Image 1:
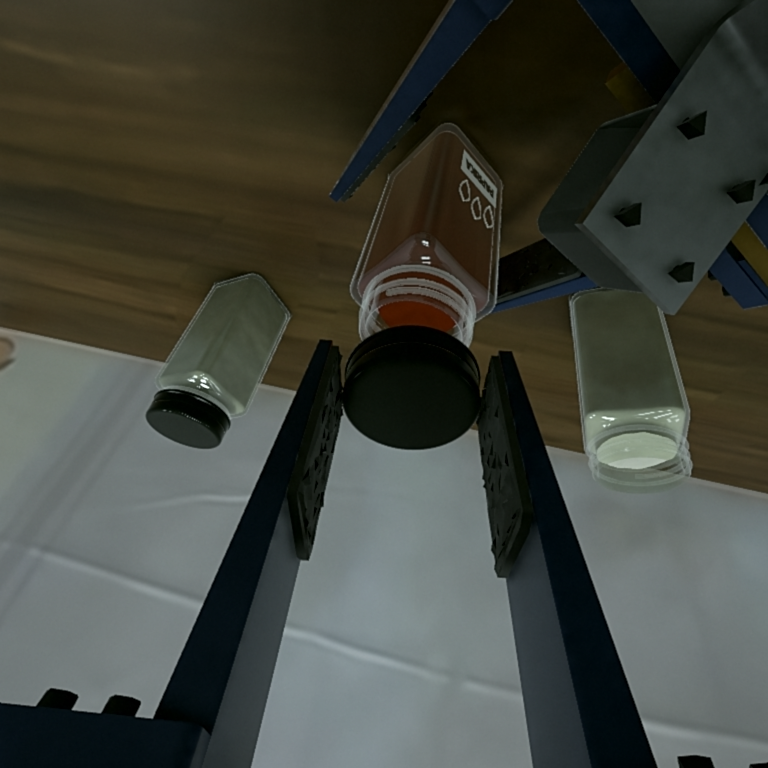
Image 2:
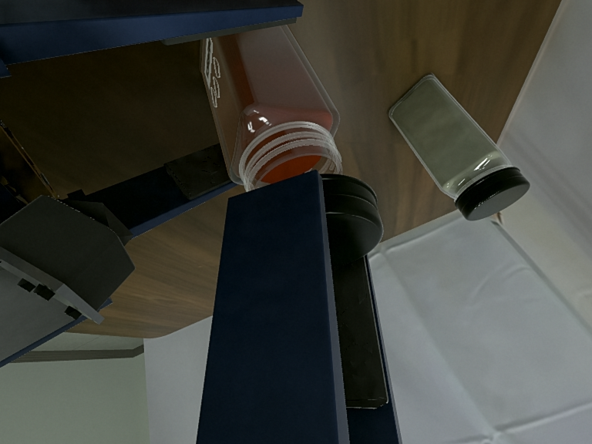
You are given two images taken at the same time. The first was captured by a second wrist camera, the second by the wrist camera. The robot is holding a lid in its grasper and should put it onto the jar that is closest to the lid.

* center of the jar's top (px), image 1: (412, 339)
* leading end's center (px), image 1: (411, 379)
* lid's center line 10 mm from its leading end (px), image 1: (410, 402)
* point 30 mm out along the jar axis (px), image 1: (396, 416)
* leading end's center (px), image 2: (315, 213)
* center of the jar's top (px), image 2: (298, 187)
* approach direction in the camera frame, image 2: [-0.30, -0.82, 0.48]
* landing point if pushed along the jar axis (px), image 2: (302, 181)
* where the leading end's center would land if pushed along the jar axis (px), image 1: (418, 345)
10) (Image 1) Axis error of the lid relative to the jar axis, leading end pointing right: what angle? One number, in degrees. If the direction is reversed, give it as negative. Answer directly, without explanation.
-5
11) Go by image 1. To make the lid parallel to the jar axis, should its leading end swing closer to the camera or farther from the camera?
closer
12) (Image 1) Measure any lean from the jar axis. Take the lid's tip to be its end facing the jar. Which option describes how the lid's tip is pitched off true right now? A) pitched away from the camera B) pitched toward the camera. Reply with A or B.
A
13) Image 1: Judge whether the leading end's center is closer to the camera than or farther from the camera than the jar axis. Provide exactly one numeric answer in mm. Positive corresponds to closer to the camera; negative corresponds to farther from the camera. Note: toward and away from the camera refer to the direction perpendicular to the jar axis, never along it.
-2.3
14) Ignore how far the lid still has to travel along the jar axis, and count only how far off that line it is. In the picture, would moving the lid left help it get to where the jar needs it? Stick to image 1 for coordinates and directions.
Yes
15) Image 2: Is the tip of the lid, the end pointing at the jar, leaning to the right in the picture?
Yes
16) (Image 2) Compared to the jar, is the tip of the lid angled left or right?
Right.
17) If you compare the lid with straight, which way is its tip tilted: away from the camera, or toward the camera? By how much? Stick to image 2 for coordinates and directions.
Away from the camera, 4 degrees
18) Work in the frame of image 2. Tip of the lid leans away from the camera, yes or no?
Yes
